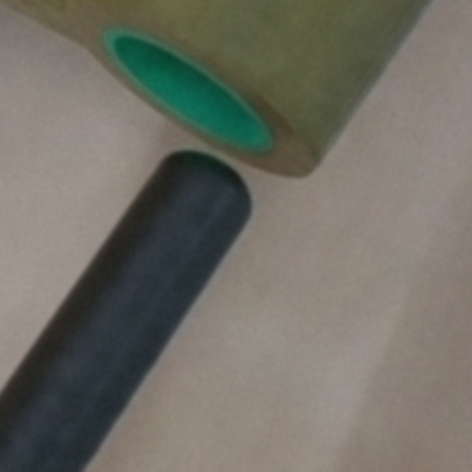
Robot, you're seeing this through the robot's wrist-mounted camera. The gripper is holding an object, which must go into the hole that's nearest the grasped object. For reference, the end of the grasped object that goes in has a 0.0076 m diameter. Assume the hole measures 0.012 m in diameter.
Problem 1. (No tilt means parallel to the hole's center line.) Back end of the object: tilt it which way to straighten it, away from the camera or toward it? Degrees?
Away from the camera, 8°

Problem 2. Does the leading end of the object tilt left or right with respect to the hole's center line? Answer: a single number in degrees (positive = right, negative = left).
-1
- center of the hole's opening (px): x=187, y=91
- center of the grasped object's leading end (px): x=221, y=165
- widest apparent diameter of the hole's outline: 178 px
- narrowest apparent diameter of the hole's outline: 45 px
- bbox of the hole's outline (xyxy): [113, 36, 262, 144]
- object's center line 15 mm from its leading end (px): x=96, y=350
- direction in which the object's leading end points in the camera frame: [0.56, -0.82, 0.14]
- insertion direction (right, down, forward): [0.57, -0.82, 0.00]
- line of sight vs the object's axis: 69°
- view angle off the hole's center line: 76°
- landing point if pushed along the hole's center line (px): x=248, y=126
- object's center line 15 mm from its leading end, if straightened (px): x=91, y=352
